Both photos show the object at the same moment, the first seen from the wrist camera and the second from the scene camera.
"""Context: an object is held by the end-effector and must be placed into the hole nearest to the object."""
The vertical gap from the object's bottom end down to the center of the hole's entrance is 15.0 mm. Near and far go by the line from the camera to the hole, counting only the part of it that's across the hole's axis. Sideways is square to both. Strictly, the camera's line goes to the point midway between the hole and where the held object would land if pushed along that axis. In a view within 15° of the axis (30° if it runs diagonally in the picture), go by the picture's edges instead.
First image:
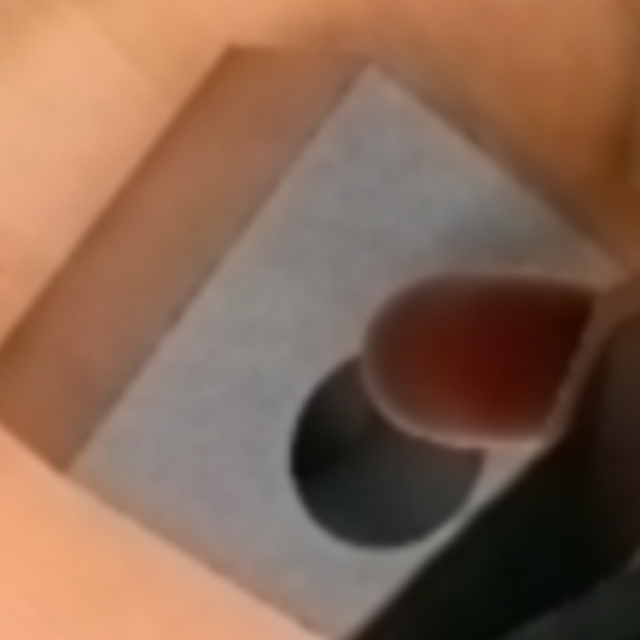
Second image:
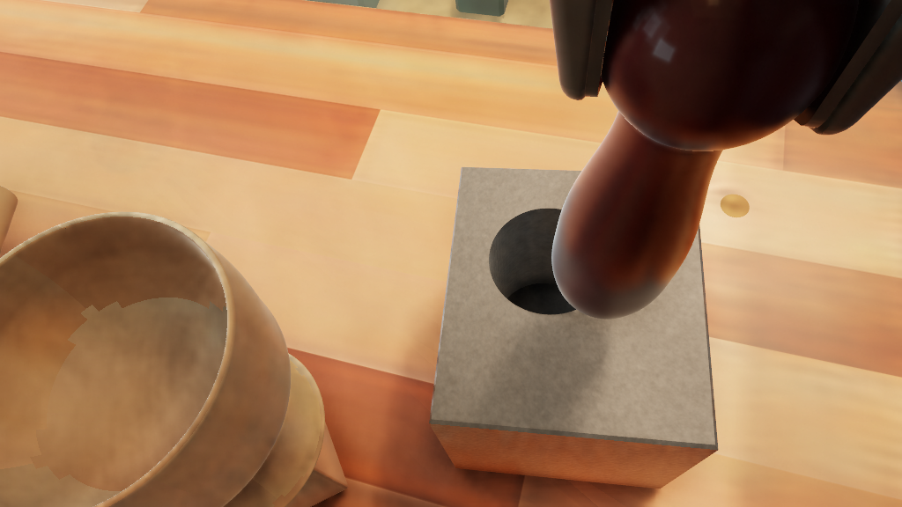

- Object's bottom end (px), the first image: [429, 356]
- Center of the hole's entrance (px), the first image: [391, 448]
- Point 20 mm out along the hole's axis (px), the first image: [459, 482]
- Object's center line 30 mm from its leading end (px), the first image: [566, 360]
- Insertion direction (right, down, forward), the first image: [-0.54, -0.12, 0.83]
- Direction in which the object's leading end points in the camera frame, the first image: [-0.60, 0.01, 0.80]
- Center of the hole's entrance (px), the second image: [548, 259]
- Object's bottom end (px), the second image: [603, 272]
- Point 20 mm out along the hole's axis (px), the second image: [552, 207]
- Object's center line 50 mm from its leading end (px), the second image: [673, 121]
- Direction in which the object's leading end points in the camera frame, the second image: [0.10, 0.32, 0.94]
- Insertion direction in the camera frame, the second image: [0.10, 0.46, 0.88]
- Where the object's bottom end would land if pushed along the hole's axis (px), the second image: [595, 305]
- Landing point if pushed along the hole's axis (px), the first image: [379, 337]

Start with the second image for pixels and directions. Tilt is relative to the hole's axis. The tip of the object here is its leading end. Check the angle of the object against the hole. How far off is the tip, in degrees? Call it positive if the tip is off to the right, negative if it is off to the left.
-2°

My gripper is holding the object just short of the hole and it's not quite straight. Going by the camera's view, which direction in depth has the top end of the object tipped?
Toward the camera

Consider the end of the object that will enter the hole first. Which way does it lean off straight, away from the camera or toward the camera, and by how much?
Away from the camera, 8°

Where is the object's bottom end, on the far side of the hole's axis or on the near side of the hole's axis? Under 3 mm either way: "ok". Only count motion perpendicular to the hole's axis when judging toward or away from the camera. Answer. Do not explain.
Near side

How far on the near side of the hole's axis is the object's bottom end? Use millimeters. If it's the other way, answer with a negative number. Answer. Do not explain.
9
